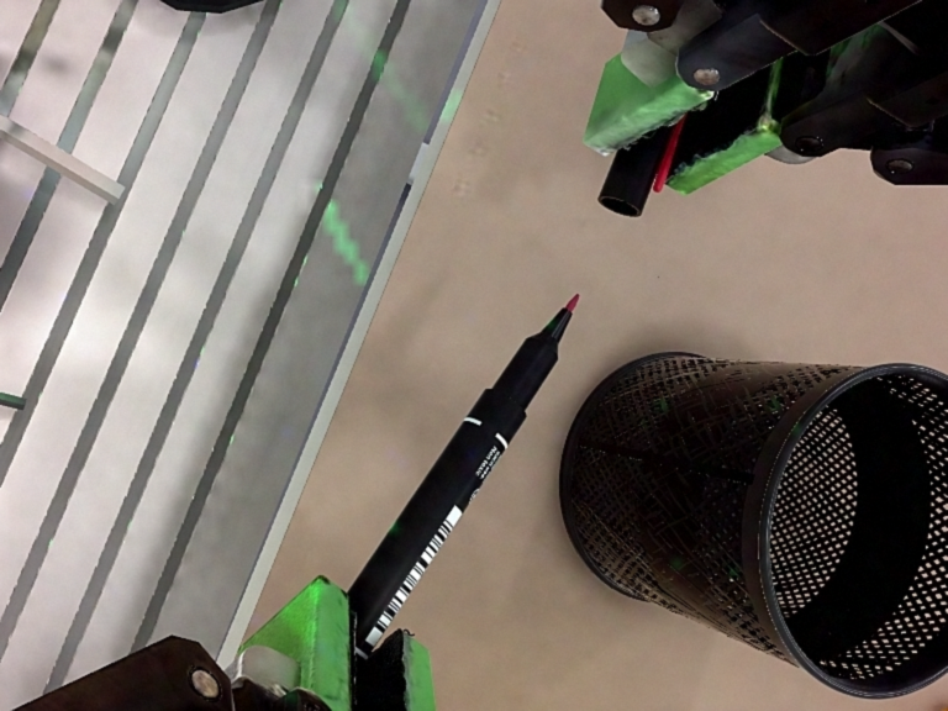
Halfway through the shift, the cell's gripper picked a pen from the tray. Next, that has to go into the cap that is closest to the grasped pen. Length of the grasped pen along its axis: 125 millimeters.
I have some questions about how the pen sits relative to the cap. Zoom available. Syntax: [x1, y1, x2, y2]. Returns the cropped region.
[500, 80, 820, 400]
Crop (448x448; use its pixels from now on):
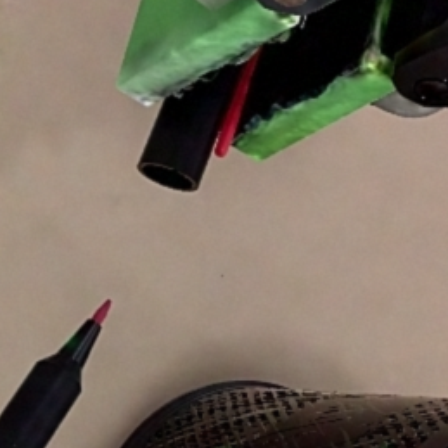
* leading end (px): (110, 300)
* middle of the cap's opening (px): (167, 177)
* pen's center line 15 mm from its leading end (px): (61, 372)
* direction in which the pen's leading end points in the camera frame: [0.54, -0.78, 0.32]
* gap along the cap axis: 24 mm
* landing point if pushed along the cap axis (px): (163, 164)

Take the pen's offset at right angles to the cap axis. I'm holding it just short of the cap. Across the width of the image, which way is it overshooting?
To the left.

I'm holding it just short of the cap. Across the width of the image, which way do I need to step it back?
To the right.

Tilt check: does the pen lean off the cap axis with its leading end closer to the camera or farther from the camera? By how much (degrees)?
13.2 deg farther

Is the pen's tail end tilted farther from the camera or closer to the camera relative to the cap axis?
closer

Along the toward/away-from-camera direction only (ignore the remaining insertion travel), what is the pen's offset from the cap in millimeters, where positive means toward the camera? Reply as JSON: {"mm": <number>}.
{"mm": 6}

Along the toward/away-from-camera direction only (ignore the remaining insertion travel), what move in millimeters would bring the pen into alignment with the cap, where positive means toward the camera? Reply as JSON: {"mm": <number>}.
{"mm": -6}
